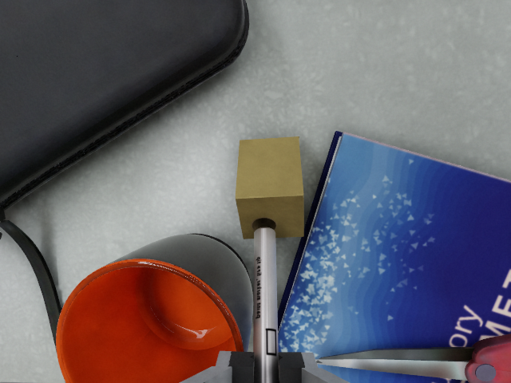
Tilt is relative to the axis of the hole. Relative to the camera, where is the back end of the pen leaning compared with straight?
Away from the camera
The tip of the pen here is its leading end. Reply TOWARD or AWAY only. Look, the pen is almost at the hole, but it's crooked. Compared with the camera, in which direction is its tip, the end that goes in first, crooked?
TOWARD
